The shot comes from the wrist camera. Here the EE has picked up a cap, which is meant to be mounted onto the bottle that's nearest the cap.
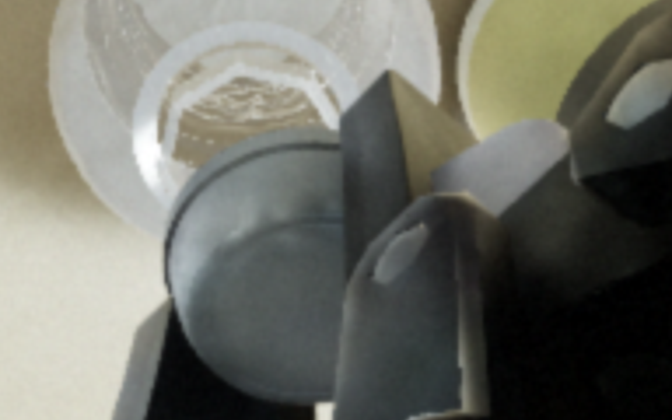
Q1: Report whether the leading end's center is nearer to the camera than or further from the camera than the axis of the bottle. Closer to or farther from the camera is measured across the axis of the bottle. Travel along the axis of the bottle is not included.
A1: further

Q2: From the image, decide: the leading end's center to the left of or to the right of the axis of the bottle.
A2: right

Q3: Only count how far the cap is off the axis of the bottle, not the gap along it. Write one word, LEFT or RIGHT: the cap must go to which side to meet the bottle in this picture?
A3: LEFT

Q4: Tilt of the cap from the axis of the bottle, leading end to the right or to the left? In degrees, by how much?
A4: 1° left

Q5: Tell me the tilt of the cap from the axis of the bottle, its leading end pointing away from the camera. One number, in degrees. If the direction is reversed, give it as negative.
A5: -11

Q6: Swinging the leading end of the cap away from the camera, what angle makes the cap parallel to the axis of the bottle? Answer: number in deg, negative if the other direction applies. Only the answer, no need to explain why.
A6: 11

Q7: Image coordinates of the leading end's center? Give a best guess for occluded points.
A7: (302, 247)

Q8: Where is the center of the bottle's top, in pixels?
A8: (254, 159)

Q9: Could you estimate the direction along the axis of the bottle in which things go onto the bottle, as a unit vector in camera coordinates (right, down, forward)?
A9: [-0.08, -0.34, 0.94]

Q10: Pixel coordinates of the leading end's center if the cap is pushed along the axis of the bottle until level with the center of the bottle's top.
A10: (291, 182)

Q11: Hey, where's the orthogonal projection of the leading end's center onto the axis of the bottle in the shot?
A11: (259, 221)

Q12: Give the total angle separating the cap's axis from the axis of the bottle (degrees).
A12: 11

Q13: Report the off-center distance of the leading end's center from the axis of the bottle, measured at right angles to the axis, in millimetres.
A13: 6
